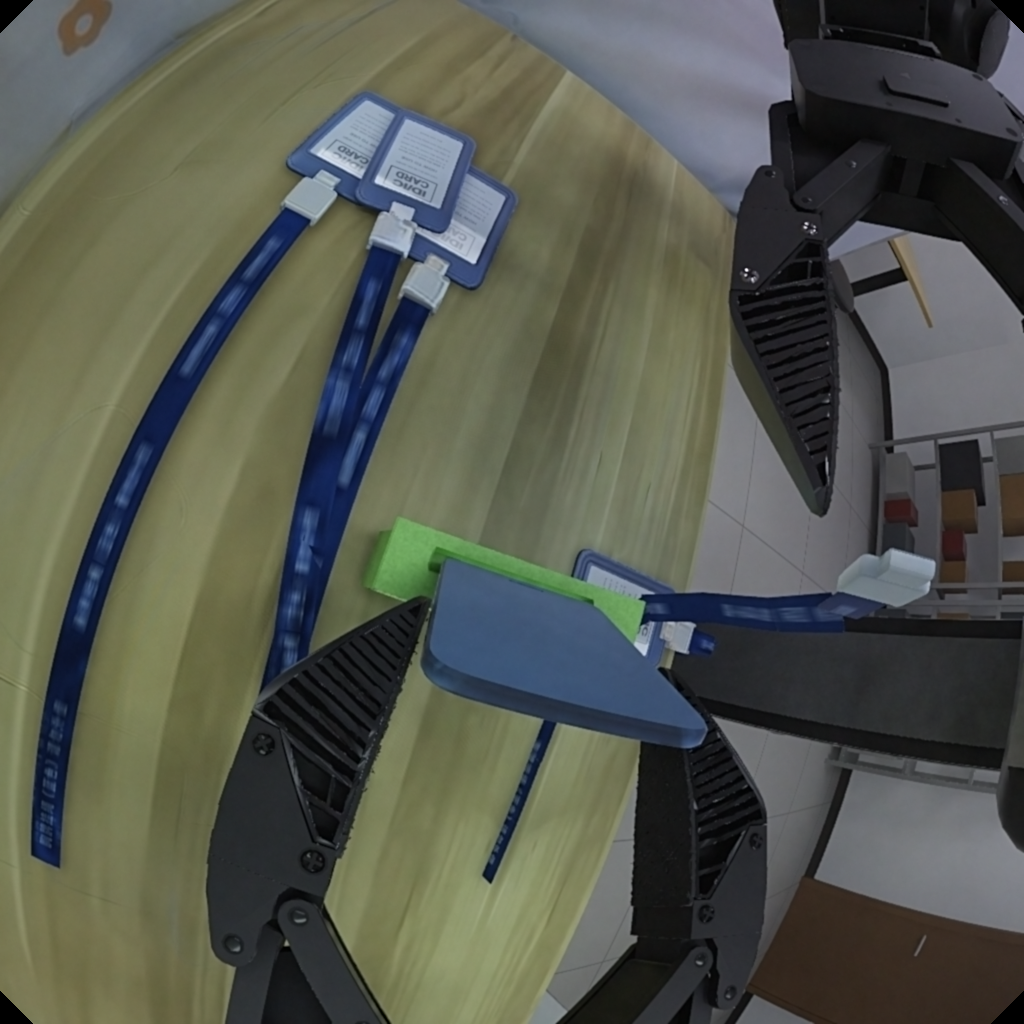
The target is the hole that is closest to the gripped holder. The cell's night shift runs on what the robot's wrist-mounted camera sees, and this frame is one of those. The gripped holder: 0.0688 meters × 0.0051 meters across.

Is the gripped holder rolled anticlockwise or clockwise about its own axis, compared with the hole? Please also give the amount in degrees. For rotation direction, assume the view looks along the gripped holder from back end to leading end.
anticlockwise, 0.3°
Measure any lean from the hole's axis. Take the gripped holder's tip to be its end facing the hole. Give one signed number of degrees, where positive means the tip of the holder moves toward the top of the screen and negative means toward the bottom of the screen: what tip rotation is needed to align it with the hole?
-17.1
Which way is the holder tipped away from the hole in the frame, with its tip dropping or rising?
rising
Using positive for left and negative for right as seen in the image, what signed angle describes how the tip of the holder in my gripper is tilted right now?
-5.9°
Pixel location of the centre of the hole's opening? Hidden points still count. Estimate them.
(513, 586)
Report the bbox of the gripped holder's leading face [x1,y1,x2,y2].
[450, 557, 589, 613]
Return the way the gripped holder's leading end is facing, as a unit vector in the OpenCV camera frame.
[-0.10, -0.09, 0.99]
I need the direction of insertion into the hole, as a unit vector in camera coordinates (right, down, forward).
[-0.21, 0.20, 0.96]
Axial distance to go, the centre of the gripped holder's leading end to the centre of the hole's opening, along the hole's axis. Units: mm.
Unclear when looking along the axis: roughly 0 to 18 mm. A side view would settle it.
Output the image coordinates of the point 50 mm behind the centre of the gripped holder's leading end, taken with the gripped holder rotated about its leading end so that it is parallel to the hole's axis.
(557, 578)
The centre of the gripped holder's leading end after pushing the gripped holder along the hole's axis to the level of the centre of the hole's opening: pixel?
(519, 587)
